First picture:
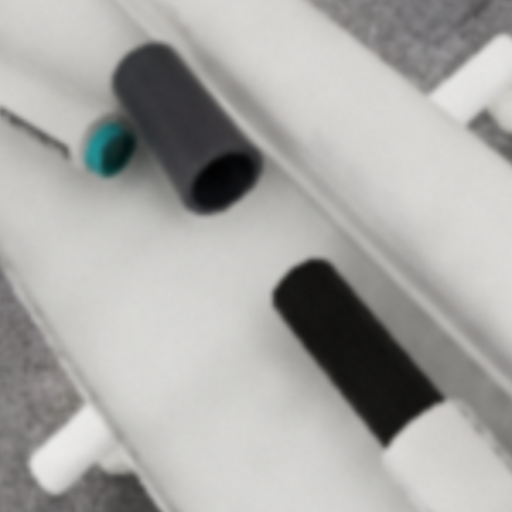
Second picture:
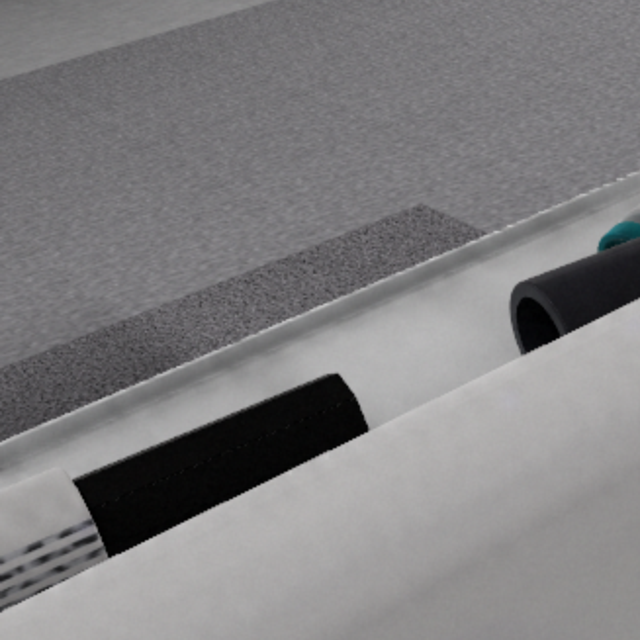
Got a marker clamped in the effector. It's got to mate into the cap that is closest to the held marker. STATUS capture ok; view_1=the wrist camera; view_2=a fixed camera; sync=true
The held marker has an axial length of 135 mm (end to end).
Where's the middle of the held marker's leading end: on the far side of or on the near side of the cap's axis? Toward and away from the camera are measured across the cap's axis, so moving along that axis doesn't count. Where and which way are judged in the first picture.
Near side
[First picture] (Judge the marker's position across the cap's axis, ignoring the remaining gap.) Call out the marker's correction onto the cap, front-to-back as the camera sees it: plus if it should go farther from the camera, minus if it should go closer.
+1.7 mm
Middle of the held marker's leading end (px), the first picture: (301, 283)
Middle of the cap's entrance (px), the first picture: (222, 179)
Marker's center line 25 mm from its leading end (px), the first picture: (377, 377)
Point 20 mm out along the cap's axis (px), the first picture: (269, 243)
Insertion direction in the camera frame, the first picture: [-0.58, -0.67, 0.46]
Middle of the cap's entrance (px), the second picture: (544, 342)
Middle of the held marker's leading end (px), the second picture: (349, 414)
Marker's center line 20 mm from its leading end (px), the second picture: (218, 471)
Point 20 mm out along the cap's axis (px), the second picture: (429, 391)
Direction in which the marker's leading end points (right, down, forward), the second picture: [0.81, -0.37, 0.46]
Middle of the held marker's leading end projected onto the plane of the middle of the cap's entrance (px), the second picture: (542, 333)
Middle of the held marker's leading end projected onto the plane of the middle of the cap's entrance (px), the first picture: (220, 175)
